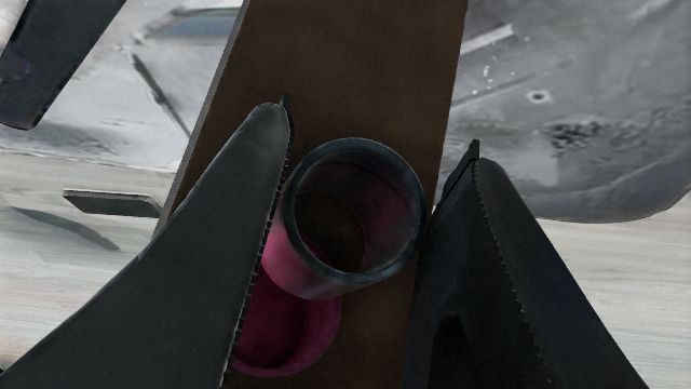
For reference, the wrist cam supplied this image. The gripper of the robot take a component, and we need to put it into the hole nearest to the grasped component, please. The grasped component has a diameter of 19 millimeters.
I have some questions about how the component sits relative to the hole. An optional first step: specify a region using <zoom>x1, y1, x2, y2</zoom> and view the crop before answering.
<zoom>110, 9, 490, 389</zoom>
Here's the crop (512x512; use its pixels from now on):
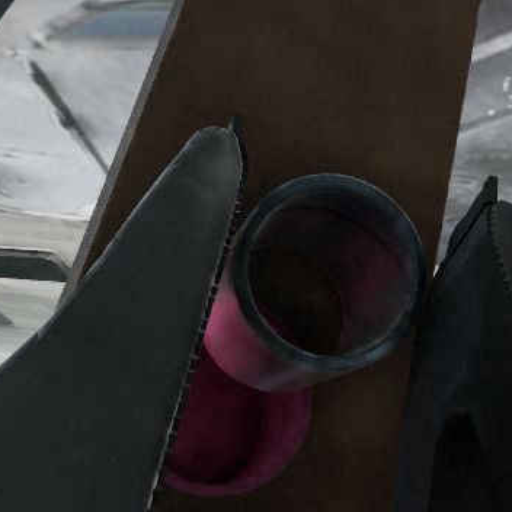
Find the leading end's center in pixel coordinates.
(276, 313)
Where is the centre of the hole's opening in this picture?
(215, 387)
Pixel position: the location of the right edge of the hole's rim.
(302, 396)
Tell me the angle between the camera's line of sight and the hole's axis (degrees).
21
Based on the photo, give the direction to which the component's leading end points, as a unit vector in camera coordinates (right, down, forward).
[-0.27, 0.24, 0.93]
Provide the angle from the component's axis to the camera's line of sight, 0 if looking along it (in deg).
16
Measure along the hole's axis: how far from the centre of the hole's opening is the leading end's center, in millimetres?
4.7 mm
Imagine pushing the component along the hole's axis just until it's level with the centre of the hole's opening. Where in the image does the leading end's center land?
(263, 323)
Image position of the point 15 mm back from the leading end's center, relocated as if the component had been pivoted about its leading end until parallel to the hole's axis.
(327, 272)
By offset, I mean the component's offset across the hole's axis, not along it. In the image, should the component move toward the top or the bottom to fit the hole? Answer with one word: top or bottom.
bottom
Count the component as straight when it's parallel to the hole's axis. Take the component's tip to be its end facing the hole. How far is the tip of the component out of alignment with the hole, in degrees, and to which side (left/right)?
8 degrees, right
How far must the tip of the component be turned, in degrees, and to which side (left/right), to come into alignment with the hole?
8 degrees, left
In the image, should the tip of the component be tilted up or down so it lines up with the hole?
down
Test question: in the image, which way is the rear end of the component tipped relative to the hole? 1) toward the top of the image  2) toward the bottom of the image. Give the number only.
2
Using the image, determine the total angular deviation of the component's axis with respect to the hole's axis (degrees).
11
